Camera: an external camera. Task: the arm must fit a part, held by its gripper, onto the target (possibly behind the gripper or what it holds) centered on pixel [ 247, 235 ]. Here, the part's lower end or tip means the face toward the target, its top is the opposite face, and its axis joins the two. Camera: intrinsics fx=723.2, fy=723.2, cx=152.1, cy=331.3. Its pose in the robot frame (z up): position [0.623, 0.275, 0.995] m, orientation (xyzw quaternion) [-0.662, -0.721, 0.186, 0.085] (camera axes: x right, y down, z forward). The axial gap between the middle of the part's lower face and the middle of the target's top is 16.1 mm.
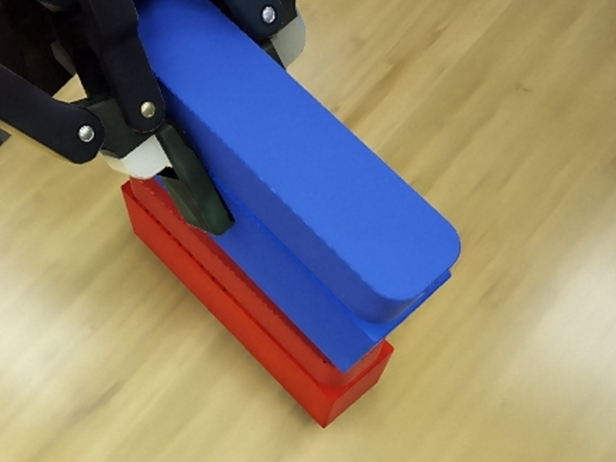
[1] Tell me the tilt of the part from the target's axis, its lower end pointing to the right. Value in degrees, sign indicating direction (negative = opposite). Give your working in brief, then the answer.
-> Lower end at (246, 212)
50 mm back along its center line: (265, 134)
If it were straight, that would be at (245, 119)
The difference has a component of 19.4 px to the right
At about 3.56 px/mm, that's 19.4 / 3.56 = 5.4 mm
Its top leans asin(5.4 / 50) = 6° that way, so its lower end points to the left
=> -6
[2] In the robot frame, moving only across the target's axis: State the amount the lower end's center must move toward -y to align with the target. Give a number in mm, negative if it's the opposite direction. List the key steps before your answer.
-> Move to the right ≈ 0.2 mm, along [-0.07, 1.00, 0.00]
Move further from the camera ≈ 0.1 mm, along [-1.00, -0.07, 0.00]
y: 0.2 × 1.0 + 0.1 × -0.07 = 0.2 mm
=> -0.2
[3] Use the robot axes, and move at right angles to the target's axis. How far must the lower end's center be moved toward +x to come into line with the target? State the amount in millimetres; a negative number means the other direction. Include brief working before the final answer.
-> Move to the right ≈ 0.2 mm, along [-0.07, 1.00, 0.00]
Move further from the camera ≈ 0.1 mm, along [-1.00, -0.07, 0.00]
x: 0.2 × -0.07 + 0.1 × -1.0 = -0.1 mm
=> -0.1
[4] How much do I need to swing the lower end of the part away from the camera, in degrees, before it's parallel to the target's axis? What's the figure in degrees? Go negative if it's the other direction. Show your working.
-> Lower end at (246, 212)
50 mm back along its center line: (265, 134)
If it were straight, that would be at (245, 119)
The difference has a component of 15.0 px nearer to the camera
At about 2.88 px/mm, that's 15.0 / 2.88 = 5.2 mm
Its top leans asin(5.2 / 50) = 6° that way, so its lower end points further from the camera
=> -6
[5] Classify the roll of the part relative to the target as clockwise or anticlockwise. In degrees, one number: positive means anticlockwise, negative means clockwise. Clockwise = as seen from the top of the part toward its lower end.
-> +1
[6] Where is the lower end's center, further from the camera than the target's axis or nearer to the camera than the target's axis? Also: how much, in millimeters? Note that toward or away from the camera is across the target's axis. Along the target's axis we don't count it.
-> 0.1 mm nearer
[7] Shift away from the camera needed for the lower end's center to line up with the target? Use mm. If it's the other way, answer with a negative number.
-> +0.1
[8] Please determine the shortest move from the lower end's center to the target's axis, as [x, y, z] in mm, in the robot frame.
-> [-0.1, 0.2, 0.0]
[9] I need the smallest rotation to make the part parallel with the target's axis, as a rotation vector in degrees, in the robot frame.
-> [7, -6, 0]
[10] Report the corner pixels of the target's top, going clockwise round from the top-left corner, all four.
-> (115, 158), (171, 116), (401, 326), (339, 379)
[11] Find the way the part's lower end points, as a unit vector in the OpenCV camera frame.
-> [0.02, 0.28, 0.96]
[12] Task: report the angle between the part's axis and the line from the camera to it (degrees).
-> 26
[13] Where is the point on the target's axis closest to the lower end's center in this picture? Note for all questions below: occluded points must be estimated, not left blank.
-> (247, 212)
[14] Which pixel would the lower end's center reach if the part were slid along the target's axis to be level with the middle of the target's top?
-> (246, 235)
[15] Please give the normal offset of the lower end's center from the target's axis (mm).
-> 0.2
